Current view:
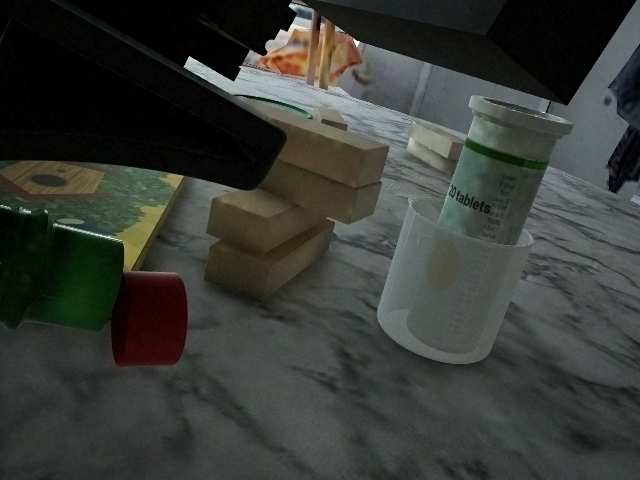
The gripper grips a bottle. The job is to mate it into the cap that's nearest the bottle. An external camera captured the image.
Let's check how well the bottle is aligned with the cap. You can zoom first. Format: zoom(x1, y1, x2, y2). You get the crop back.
zoom(0, 170, 260, 430)
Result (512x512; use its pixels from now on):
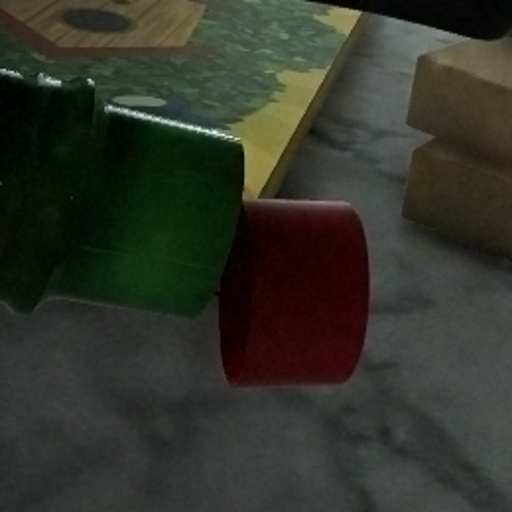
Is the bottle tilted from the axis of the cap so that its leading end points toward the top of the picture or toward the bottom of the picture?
down
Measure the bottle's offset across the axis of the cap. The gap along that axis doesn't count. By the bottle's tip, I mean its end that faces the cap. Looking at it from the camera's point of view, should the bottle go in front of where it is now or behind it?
behind
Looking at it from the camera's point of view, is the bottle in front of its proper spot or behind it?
front
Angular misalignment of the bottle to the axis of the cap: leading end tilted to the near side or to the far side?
far side
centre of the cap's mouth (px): (235, 293)
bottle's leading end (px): (210, 226)
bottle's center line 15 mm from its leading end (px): (77, 199)
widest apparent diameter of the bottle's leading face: 189 px
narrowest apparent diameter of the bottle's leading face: 48 px
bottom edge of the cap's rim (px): (231, 386)
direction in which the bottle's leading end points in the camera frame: [0.81, 0.24, 0.53]
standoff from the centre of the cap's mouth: 4.1 mm
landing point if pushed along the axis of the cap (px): (245, 226)
